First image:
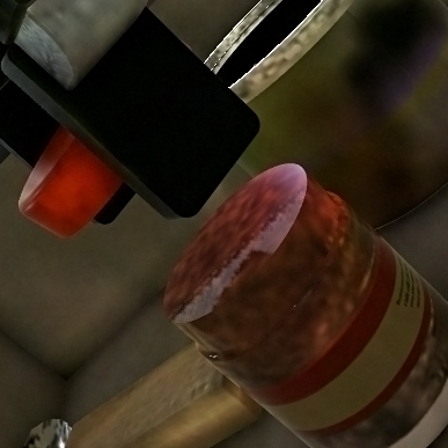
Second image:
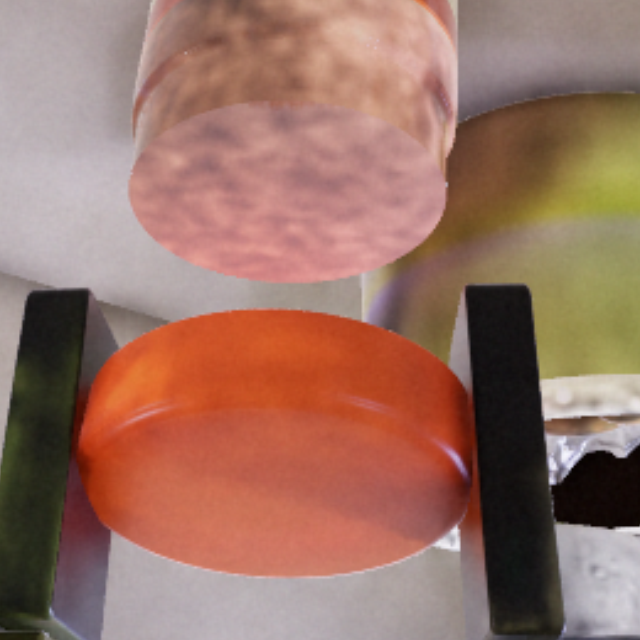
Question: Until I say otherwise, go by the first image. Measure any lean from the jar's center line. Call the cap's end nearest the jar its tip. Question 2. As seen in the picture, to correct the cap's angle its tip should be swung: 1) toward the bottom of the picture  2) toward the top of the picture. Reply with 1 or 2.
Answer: 1
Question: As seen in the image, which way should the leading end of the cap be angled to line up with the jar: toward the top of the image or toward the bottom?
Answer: bottom
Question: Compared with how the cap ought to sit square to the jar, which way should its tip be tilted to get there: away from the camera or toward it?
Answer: Toward it
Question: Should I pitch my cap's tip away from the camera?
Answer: No.
